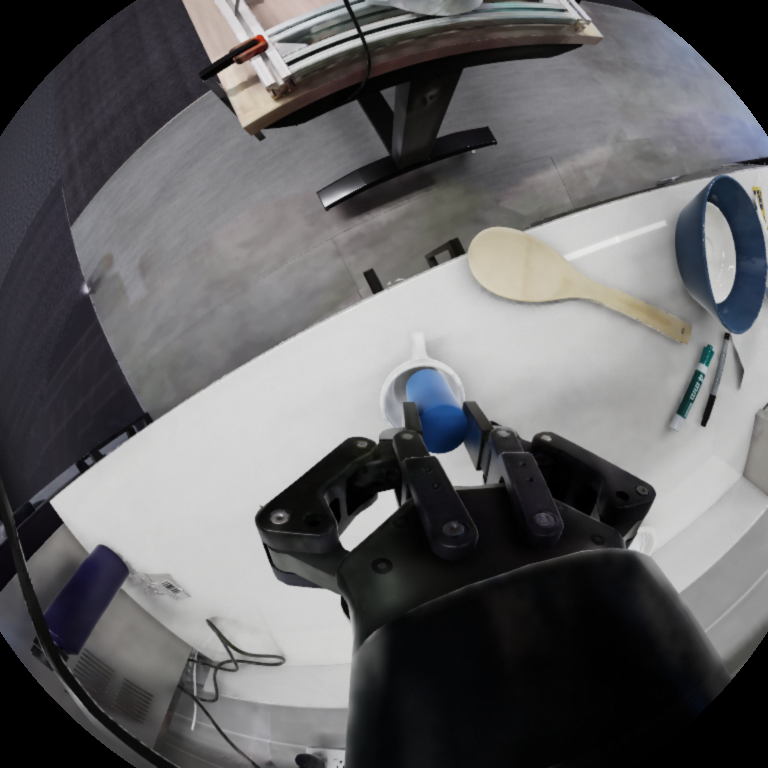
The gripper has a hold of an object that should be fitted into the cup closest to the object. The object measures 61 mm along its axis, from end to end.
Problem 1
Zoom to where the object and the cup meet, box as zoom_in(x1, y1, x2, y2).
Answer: zoom_in(330, 270, 540, 480)
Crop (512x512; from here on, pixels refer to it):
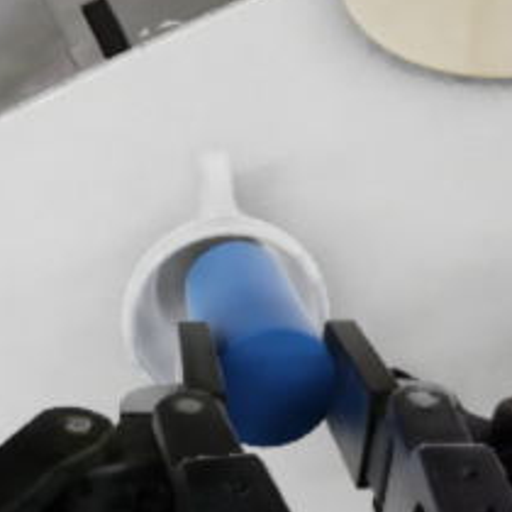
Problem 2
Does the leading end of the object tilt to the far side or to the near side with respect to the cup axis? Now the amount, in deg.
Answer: 1.4° to the near side
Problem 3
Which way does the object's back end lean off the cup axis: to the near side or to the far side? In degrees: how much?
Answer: 1.4° to the far side
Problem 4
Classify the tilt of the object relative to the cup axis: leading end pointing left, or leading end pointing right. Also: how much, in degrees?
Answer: 0.4° left
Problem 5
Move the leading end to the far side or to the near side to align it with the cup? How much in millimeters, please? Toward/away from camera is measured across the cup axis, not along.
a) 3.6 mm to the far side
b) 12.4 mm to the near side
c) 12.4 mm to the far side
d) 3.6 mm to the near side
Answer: c
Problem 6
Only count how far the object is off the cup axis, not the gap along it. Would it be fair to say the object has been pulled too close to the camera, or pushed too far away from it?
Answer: pulled
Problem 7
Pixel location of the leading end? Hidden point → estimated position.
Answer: (235, 290)
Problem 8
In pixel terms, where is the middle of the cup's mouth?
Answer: (228, 327)
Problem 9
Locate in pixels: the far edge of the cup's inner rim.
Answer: (253, 405)
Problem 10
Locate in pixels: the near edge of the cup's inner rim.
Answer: (200, 240)
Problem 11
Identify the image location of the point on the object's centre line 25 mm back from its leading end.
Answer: (248, 324)
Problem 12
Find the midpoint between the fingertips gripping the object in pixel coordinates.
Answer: (263, 359)
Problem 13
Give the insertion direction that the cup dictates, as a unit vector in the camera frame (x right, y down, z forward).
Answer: [0.01, -0.32, 0.95]
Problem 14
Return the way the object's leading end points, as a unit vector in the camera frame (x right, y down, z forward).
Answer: [-0.01, -0.34, 0.94]
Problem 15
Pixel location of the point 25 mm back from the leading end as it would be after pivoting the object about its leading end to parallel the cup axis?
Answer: (247, 323)
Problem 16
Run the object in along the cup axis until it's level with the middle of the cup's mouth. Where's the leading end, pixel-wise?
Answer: (233, 284)
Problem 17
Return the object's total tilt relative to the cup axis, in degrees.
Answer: 1.5
